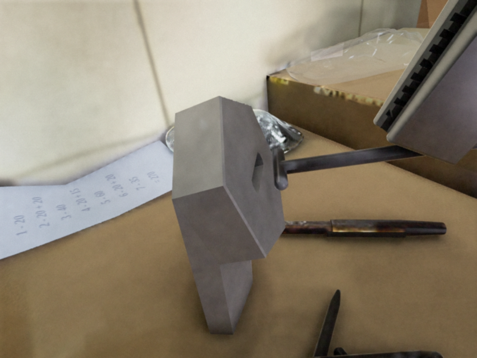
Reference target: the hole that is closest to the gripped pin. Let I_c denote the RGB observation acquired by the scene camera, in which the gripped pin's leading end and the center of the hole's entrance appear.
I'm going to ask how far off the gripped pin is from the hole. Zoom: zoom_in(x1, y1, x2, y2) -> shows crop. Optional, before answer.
zoom_in(180, 0, 430, 250)
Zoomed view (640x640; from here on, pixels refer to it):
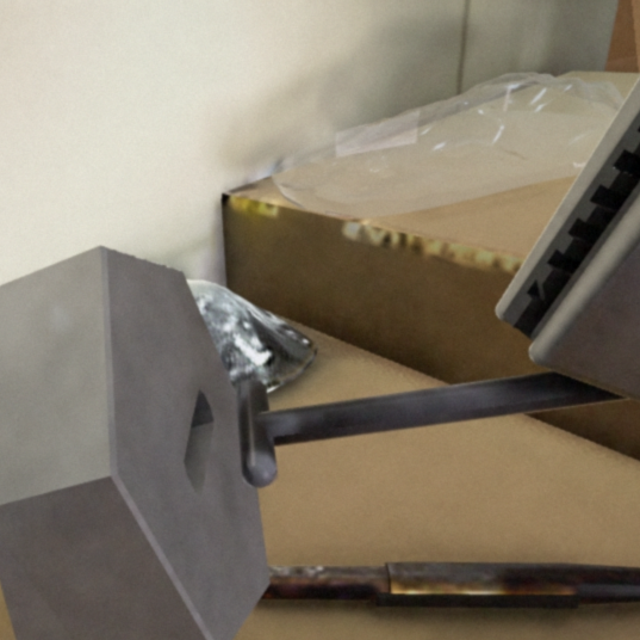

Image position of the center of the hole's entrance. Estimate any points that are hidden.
(200, 439)

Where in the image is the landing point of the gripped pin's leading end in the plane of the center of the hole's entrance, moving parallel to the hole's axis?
(194, 445)

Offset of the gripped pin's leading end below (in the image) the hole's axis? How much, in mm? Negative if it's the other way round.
0.6

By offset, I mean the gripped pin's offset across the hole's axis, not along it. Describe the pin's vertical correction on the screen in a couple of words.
Move it up

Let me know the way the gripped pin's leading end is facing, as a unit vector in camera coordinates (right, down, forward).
[-0.98, 0.13, 0.17]

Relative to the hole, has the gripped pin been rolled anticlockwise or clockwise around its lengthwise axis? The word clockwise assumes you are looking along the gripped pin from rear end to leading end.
Anticlockwise

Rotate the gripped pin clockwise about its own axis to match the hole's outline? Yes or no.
Yes

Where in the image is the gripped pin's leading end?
(239, 433)

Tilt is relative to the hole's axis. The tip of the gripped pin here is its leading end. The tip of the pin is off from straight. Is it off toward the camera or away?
toward

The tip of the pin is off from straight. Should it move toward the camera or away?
away

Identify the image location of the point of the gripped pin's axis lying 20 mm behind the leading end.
(385, 413)

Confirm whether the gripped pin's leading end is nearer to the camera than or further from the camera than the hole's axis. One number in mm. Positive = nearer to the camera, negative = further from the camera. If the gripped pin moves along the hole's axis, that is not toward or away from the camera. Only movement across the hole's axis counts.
3.4

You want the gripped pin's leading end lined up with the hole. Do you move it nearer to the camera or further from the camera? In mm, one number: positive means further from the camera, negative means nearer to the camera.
3.4

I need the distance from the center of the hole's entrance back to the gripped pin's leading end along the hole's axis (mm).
6.9

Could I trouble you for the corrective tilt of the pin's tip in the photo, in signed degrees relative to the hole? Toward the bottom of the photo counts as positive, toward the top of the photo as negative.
+7.3°

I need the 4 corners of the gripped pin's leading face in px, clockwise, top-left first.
(233, 378), (237, 400), (245, 495), (240, 472)

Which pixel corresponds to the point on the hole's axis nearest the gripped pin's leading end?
(243, 428)
